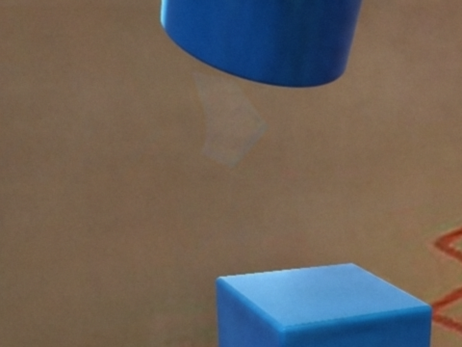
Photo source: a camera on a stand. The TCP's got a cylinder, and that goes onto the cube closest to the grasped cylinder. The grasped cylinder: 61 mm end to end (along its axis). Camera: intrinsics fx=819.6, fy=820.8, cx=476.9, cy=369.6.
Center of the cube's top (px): [322, 290]
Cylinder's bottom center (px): [256, 43]
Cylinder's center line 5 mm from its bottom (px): [261, 13]
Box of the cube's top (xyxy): [212, 261, 435, 328]
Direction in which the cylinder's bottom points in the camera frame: [-0.33, 0.71, 0.62]
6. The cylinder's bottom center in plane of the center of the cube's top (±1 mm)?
No
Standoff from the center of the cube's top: 41 mm
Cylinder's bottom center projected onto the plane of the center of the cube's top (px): [261, 280]
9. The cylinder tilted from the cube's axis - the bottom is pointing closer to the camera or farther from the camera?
Farther
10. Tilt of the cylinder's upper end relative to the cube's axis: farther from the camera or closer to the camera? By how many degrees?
Closer, 21.0 degrees
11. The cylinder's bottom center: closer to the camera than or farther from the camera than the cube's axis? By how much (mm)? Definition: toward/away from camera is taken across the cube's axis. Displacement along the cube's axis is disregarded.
Farther, 6 mm
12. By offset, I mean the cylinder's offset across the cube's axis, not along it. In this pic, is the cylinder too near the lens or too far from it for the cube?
Too far
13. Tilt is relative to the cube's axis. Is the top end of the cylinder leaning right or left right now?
Right
